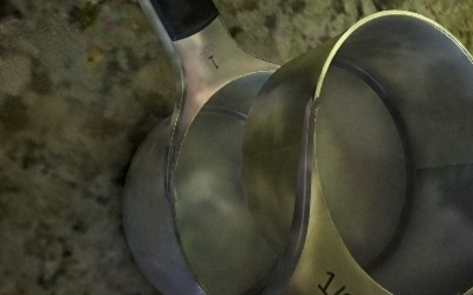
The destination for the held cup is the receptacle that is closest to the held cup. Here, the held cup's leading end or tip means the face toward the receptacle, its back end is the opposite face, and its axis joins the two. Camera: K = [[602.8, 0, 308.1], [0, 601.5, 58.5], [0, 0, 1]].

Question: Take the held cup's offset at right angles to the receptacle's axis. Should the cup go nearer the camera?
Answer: No
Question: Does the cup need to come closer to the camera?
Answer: No.
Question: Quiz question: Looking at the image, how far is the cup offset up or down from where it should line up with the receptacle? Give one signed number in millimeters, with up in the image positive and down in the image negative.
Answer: +5.9 mm
